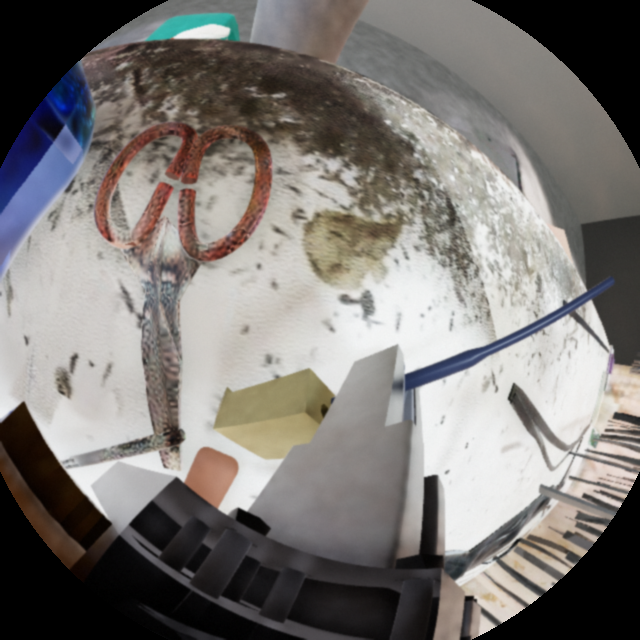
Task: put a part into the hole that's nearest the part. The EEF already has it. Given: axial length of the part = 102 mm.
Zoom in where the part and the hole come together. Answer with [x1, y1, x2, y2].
[270, 340, 370, 440]
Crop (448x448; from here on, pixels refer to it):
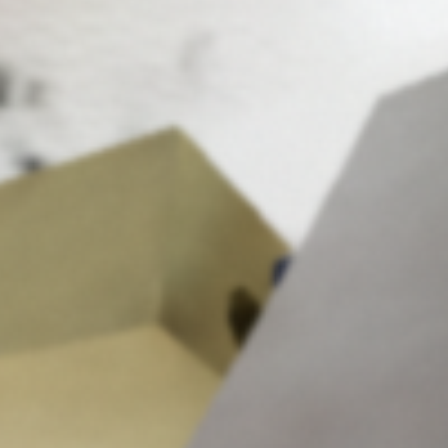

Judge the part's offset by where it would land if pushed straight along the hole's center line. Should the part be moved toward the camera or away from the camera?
away from the camera

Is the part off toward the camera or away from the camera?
toward the camera

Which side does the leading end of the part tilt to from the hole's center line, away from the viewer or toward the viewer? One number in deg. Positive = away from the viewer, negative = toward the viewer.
7
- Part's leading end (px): [290, 287]
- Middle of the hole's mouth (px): [248, 324]
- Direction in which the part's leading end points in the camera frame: [-0.80, 0.39, 0.45]
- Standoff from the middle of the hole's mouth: 5 mm
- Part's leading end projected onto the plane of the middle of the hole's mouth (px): [229, 302]
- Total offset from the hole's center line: 3 mm
